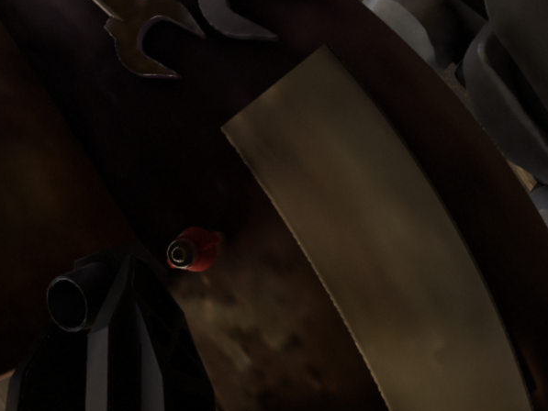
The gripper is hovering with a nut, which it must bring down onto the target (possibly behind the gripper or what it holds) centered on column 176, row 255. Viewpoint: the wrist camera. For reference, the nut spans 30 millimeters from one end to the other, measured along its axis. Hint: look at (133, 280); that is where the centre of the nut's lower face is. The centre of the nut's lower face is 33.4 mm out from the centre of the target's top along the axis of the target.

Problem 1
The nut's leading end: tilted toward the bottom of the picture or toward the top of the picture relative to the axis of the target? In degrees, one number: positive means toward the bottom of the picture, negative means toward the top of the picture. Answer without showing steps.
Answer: 0
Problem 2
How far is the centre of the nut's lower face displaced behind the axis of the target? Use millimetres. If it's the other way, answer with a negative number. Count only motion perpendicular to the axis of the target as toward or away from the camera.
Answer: 2
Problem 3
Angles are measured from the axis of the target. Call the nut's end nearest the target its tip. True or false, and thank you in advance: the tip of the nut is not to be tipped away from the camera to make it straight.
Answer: False
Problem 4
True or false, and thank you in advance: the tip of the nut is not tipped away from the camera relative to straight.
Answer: True
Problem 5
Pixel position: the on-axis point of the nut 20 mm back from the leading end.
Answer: (91, 295)
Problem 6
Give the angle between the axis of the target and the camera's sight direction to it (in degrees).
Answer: 23
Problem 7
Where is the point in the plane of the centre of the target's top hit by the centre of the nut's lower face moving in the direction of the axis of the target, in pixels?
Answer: (175, 266)
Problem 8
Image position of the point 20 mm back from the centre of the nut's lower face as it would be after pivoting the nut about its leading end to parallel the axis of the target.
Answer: (99, 293)
